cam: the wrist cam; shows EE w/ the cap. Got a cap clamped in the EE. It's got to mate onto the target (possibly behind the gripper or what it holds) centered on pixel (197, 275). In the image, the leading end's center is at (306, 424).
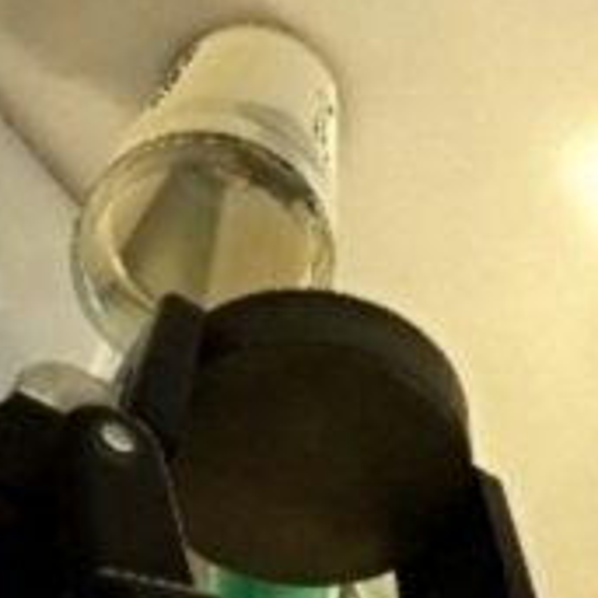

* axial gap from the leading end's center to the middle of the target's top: 19.2 mm
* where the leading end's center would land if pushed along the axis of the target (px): (309, 361)
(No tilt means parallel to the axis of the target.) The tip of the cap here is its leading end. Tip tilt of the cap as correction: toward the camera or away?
As correction, the tip should be tilted 5° away from the camera.
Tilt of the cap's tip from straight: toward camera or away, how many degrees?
Toward, 5°
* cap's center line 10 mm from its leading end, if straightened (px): (304, 463)
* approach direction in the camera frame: [-0.02, -0.48, 0.88]
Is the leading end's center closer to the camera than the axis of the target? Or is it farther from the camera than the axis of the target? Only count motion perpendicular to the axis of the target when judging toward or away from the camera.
farther
